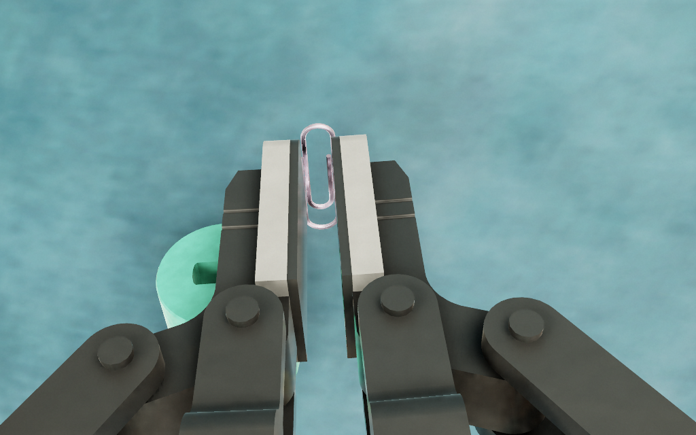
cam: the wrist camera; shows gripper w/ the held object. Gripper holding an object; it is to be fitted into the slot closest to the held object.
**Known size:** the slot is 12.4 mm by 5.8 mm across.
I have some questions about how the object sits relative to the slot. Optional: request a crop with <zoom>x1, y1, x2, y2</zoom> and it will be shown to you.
<zoom>150, 0, 570, 420</zoom>
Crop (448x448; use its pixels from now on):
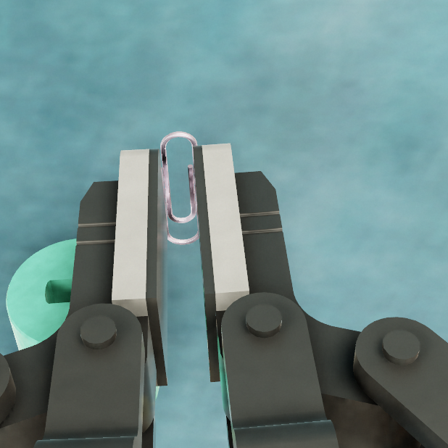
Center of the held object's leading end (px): (184,243)
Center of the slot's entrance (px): (77,289)
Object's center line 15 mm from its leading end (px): (179,189)
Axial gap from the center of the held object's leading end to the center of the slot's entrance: 1 mm
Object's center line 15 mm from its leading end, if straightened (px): (181,189)
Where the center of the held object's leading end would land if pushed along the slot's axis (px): (184,248)
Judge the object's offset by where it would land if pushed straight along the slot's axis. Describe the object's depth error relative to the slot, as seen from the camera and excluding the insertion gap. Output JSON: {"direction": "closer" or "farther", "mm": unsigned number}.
{"direction": "farther", "mm": 7}
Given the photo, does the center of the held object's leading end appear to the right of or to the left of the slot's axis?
Right
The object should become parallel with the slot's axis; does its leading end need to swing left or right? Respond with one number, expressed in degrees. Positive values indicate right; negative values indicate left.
-1
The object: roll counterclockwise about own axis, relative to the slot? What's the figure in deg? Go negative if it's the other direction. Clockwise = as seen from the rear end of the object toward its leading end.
-1
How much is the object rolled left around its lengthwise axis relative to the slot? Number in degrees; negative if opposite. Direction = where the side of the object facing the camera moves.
+1
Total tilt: 1°
